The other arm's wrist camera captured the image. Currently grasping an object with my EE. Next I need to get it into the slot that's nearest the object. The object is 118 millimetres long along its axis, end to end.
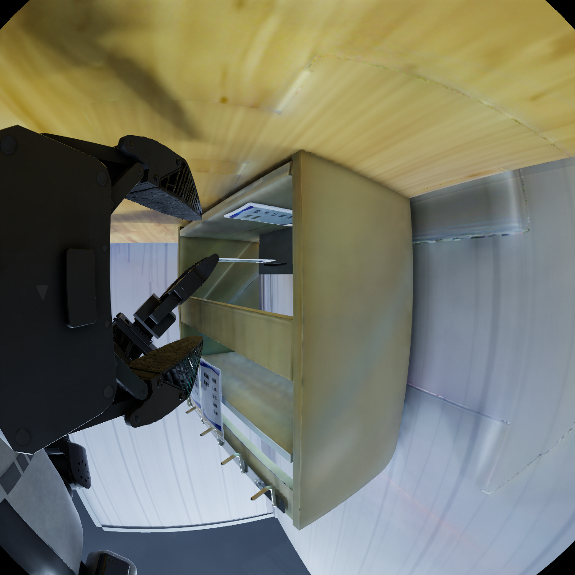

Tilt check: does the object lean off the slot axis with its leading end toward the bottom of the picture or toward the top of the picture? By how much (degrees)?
0°

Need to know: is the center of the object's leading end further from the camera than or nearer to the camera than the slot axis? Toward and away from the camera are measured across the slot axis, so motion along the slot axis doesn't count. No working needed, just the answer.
Further

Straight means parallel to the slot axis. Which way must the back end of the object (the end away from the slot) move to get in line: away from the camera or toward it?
Toward it

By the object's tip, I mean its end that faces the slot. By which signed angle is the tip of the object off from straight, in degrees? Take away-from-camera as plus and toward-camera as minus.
-9°

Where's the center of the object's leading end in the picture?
(267, 261)

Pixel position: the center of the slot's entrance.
(274, 264)

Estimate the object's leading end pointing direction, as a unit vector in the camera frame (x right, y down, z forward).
[0.89, -0.01, 0.46]

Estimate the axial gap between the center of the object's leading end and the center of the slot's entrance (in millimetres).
5.7

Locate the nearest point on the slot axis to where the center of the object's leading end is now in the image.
(272, 264)

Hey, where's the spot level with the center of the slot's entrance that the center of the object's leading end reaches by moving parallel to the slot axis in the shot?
(270, 261)
